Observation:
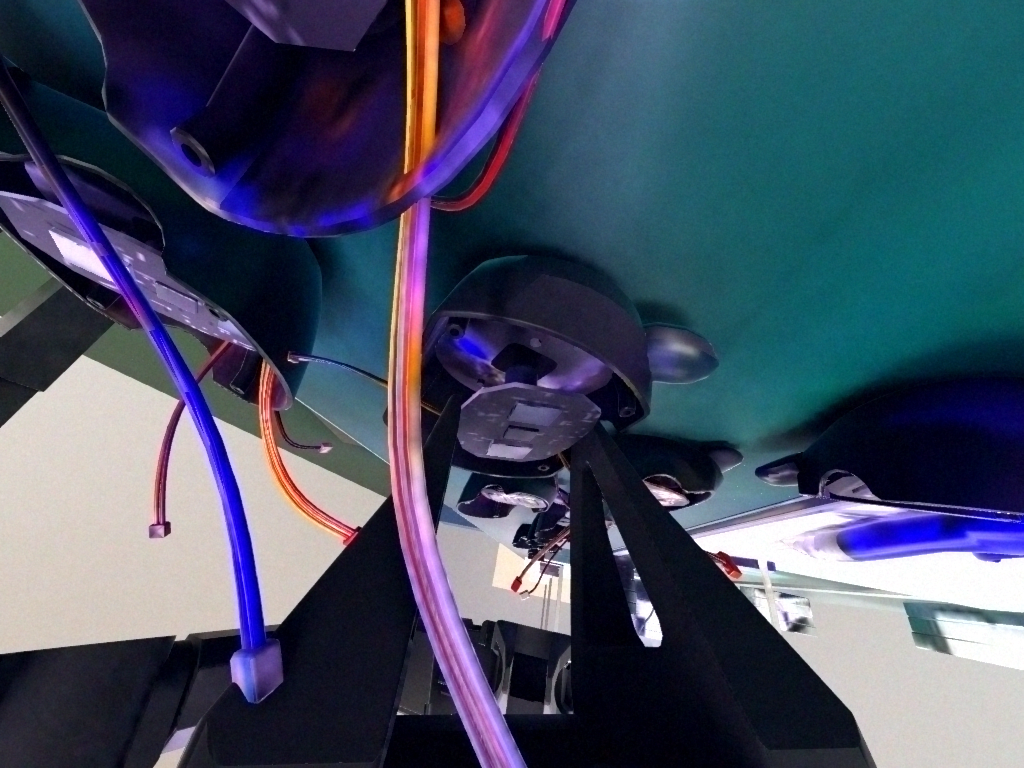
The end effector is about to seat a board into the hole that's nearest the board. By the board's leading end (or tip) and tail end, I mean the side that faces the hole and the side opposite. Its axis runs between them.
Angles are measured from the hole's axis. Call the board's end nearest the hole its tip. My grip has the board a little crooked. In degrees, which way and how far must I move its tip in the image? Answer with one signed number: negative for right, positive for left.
-7.1°
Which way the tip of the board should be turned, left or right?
It should be turned to the right.
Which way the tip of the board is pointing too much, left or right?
It points too much to the left.
